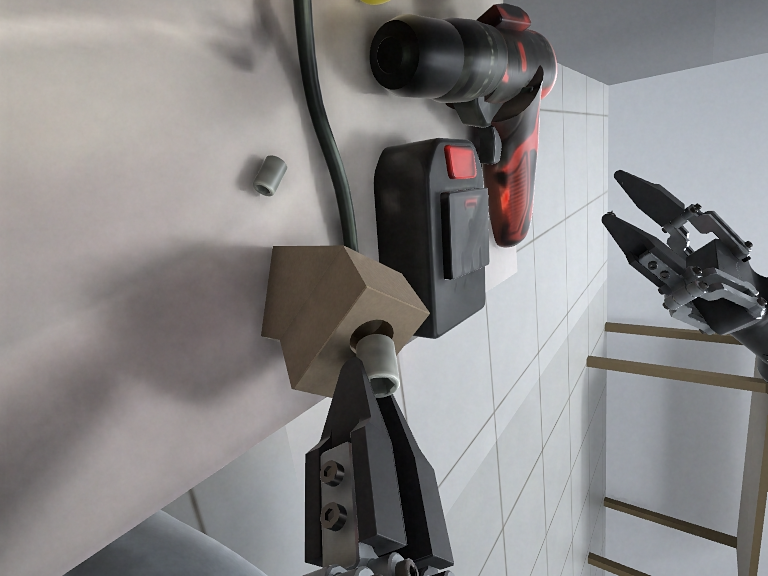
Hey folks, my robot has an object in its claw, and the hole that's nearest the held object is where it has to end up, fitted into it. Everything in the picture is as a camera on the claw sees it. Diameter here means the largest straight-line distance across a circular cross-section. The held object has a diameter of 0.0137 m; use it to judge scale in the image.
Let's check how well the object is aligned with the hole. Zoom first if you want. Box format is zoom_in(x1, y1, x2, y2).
zoom_in(310, 300, 420, 410)
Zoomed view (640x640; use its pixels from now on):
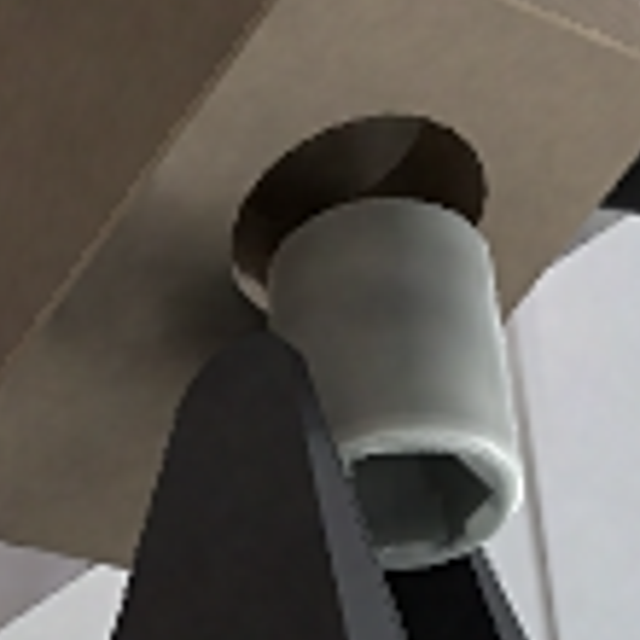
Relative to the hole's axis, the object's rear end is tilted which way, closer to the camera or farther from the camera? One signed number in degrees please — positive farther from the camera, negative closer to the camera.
2
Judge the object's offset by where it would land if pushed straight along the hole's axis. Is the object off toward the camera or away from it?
away
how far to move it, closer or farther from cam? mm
closer, 1.7 mm
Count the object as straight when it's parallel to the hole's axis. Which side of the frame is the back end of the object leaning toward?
Left
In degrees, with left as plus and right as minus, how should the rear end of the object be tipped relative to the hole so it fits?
-16°
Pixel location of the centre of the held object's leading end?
(379, 264)
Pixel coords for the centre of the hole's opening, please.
(360, 222)
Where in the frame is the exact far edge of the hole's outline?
(402, 305)
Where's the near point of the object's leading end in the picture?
(343, 196)
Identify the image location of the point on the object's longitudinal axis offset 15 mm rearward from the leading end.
(399, 466)
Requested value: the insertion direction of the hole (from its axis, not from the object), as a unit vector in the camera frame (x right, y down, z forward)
[-0.34, -0.55, 0.76]
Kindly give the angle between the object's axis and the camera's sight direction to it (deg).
50 degrees
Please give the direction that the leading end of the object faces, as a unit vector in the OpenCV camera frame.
[-0.09, -0.67, 0.73]
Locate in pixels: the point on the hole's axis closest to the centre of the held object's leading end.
(372, 246)
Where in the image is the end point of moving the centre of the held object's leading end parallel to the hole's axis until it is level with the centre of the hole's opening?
(367, 240)
